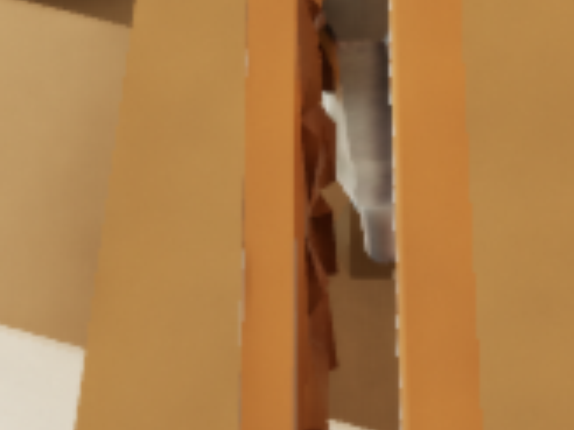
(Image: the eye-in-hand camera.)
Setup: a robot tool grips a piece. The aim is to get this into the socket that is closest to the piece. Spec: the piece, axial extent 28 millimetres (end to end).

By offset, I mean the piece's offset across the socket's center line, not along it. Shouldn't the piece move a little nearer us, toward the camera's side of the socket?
No
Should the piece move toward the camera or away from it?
away
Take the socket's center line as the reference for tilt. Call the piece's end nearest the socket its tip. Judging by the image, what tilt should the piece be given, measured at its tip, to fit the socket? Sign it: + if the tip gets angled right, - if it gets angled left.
-3.6°
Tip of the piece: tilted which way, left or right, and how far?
3.6° to the right
